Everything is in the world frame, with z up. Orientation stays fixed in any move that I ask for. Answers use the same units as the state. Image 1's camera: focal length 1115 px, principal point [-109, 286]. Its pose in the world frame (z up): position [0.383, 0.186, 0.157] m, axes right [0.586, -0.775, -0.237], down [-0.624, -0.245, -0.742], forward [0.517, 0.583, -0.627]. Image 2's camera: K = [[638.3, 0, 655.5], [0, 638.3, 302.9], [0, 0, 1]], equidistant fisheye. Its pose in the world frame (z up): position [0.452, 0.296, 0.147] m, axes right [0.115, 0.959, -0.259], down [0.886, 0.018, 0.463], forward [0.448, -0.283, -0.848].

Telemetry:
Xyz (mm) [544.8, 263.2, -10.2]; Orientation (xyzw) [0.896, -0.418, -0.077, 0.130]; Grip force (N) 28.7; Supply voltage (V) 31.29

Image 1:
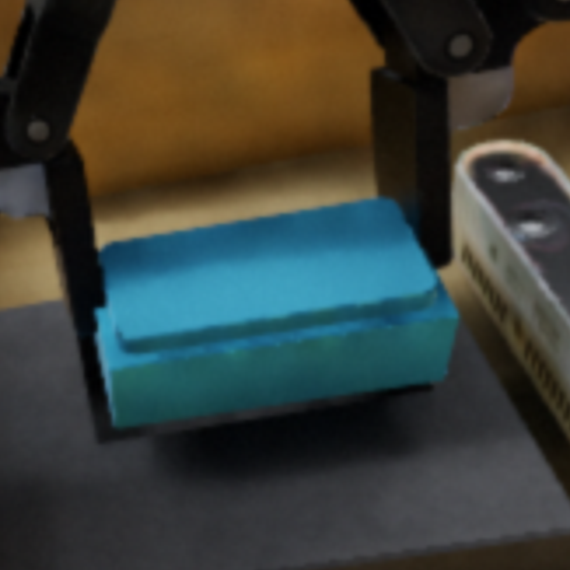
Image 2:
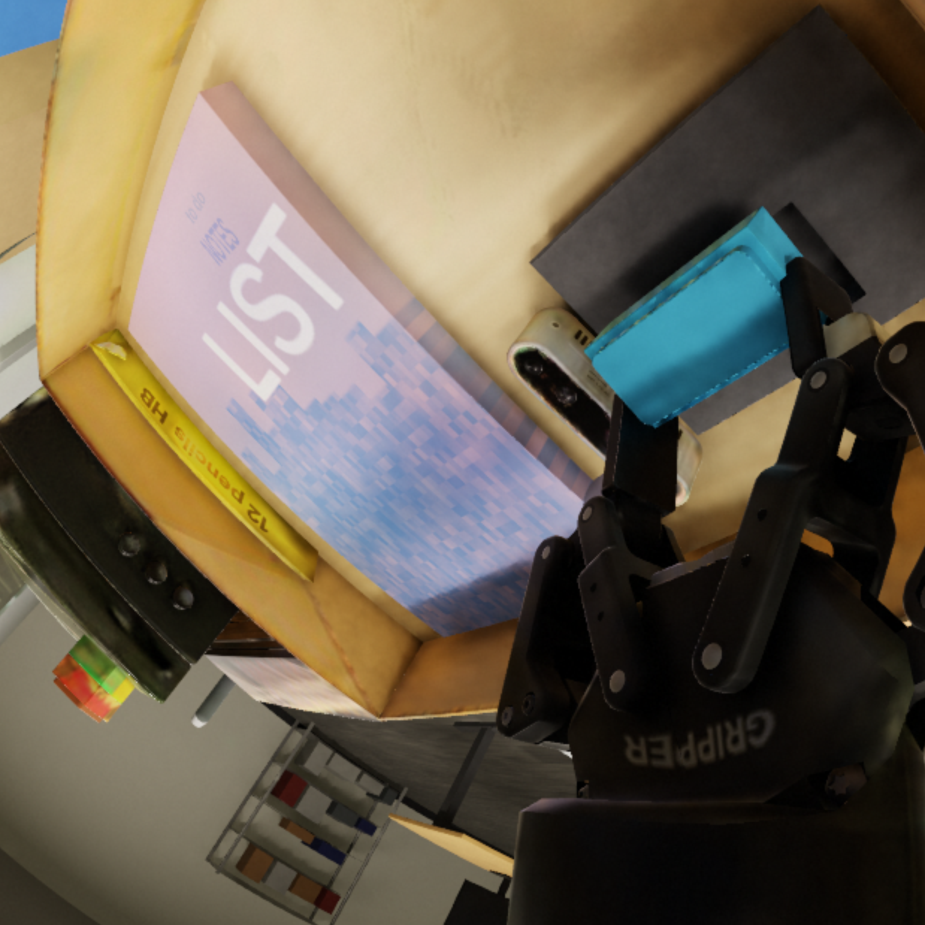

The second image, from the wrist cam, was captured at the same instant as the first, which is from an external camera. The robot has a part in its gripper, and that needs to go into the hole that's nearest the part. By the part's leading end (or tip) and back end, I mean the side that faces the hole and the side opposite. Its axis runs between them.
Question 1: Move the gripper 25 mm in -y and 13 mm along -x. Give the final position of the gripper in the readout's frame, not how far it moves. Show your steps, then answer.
Now at [544.8, 263.2, -10.2]
Move by [-13.0, -25.0, 0.0]
x: 544.8 - 13.0 = 531.8
y: 263.2 - 25.0 = 238.2
z: -10.2 + 0.0 = -10.2
So: [531.8, 238.2, -10.2]
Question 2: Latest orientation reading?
[0.896, -0.418, -0.077, 0.130]
